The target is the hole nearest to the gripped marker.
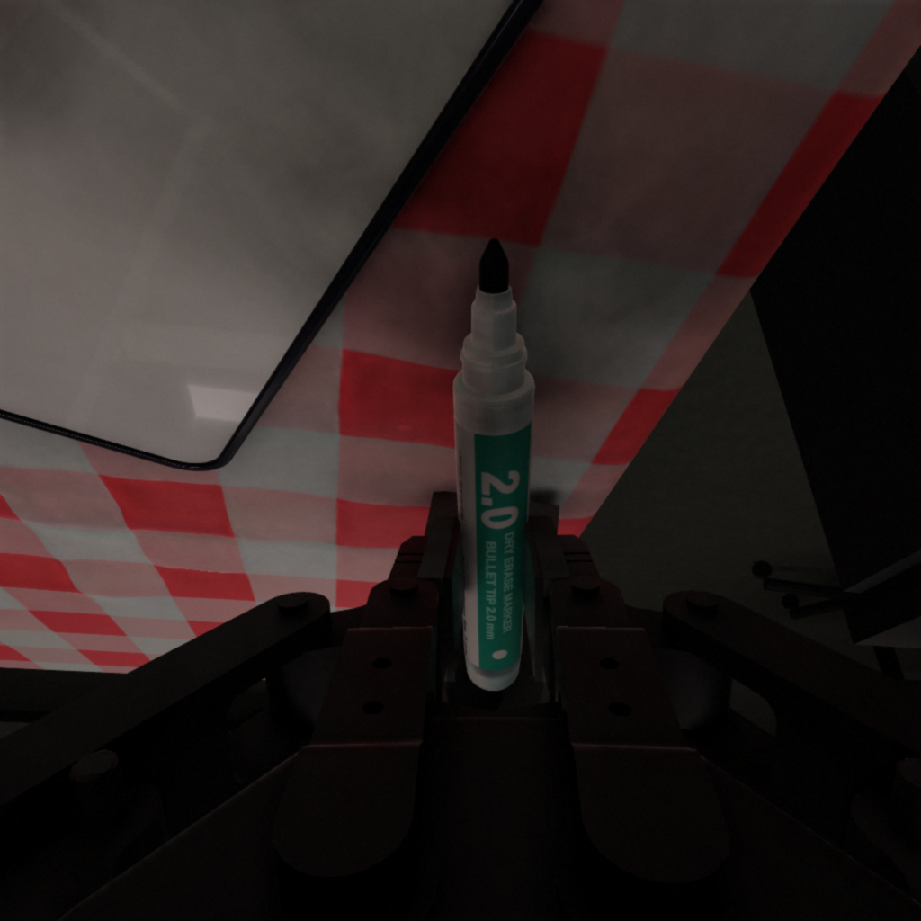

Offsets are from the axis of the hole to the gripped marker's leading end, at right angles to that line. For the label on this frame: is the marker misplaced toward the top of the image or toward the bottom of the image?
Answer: Top

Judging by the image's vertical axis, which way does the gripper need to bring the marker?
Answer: Down

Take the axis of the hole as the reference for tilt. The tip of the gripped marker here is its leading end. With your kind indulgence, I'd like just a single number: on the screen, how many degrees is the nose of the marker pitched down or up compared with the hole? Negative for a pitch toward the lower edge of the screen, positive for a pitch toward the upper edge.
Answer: -20°

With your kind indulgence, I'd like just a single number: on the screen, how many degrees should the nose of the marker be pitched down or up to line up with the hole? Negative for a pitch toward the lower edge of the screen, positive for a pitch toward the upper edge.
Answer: +20°

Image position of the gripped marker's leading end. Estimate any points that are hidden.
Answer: (492, 669)

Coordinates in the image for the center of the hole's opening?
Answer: (474, 689)

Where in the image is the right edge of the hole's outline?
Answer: (503, 689)

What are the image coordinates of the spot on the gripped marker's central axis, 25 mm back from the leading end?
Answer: (492, 616)

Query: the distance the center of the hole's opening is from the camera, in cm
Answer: 20.5 cm

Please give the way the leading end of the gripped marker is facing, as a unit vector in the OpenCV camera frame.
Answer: [0.03, 0.78, 0.63]

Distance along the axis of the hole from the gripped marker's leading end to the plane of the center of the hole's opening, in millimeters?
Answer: Hard to tell from nearly end-on: roughly 0 to 11 mm. A side view would settle it.

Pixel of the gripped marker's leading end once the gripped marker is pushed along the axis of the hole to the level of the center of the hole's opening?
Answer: (492, 675)

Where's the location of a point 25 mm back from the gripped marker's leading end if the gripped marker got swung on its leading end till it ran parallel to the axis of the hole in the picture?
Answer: (493, 645)
